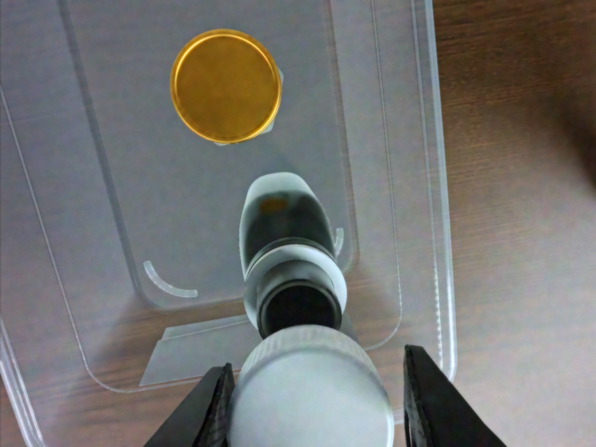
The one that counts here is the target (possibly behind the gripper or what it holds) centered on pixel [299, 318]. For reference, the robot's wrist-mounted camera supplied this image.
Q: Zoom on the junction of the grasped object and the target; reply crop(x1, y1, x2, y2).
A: crop(200, 187, 460, 447)
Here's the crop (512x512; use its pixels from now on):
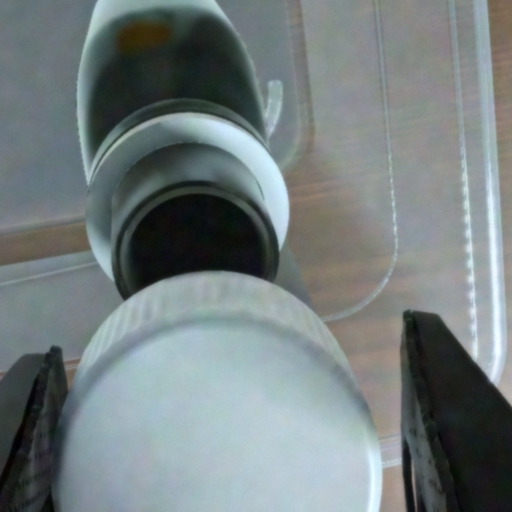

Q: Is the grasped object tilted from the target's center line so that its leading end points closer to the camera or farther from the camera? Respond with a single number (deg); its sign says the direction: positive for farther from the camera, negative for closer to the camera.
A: +13.6

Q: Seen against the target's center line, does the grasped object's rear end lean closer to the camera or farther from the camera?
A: Closer

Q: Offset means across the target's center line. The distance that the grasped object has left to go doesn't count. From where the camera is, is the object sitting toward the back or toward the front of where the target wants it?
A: back

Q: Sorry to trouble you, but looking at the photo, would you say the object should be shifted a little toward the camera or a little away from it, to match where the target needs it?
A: toward
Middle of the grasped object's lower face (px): (213, 412)
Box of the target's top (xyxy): [111, 178, 279, 335]
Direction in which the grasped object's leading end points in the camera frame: [0.01, 0.01, 1.00]
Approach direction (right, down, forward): [-0.07, -0.22, 0.97]
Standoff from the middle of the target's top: 25.6 mm
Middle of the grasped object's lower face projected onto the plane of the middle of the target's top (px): (195, 300)
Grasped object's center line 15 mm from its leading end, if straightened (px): (229, 510)
